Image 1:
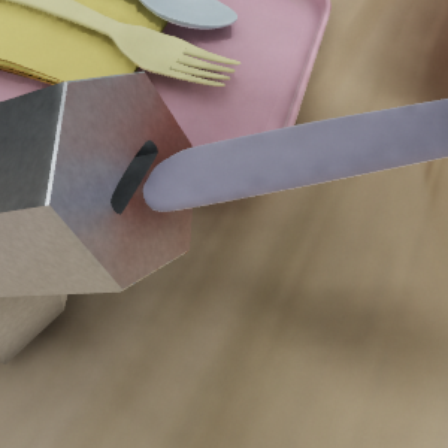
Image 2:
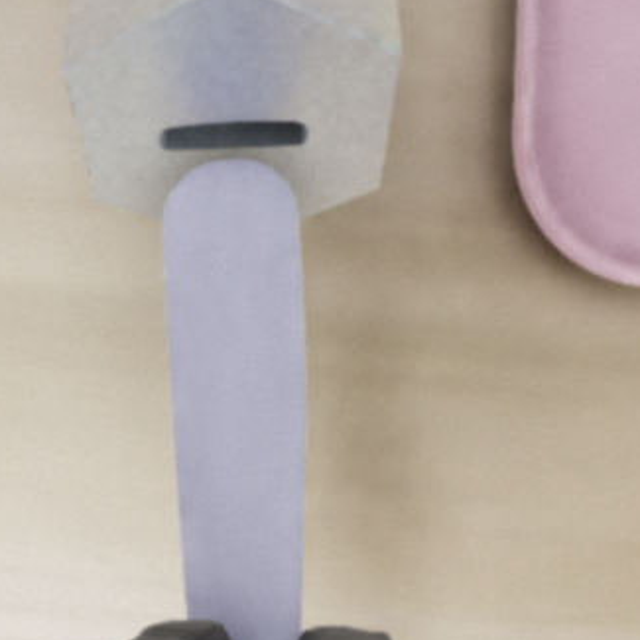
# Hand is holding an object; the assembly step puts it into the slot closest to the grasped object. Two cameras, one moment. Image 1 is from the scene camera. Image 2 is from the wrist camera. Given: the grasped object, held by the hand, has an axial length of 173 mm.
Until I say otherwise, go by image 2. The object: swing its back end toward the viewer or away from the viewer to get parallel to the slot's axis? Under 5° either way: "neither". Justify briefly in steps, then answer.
Leading end at [231, 162]
50 mm back along its center line: [232, 466]
If it were straight, that would be at [232, 466]
The difference has a component of 0.4 px toward the viewer
At about 3.14 px/mm, that's 0.4 / 3.14 = 0.1 mm
Its back end leans asin(0.1 / 50) = 0° that way
=> neither

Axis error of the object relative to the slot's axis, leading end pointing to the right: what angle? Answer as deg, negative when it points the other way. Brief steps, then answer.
Leading end at [231, 162]
50 mm back along its center line: [232, 466]
If it were straight, that would be at [232, 466]
The difference has a component of 0.4 px to the left
At about 7.8 px/mm, that's 0.4 / 7.8 = 0.1 mm
Its back end leans asin(0.1 / 50) = 0° that way
=> 0

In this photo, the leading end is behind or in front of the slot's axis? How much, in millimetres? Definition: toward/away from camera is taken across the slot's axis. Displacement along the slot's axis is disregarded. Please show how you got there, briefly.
Image 2: leading end at [231, 162], slot at [232, 135]
Image 1: leading end at [149, 181], slot at [134, 174]
Let g be the gap along the axis, d the offset away from image 2's camera, and s the offset to the right in image 2
s ≈ -0.2 mm
In image 2 it looks 3.8 mm out along the axis: 0.72 g + 0.69 d = 3.8
In image 1 it looks 2.2 mm across the axis (down is positive): 0.83 d - 0.57 s = 2.2
Solving: g = 2.9 mm, d = 2.5 mm
=> behind, 2.5 mm
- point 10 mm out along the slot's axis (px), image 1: [168, 168]
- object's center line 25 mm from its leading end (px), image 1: [242, 165]
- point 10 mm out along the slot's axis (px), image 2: [233, 188]
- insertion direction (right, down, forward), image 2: [0.01, -0.92, 0.39]
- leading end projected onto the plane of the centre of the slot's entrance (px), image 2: [231, 147]
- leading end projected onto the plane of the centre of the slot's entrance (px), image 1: [139, 182]

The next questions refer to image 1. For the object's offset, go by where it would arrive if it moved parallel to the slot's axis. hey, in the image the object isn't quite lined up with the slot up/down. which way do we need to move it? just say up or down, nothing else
up

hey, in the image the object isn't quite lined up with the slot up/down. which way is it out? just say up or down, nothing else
down
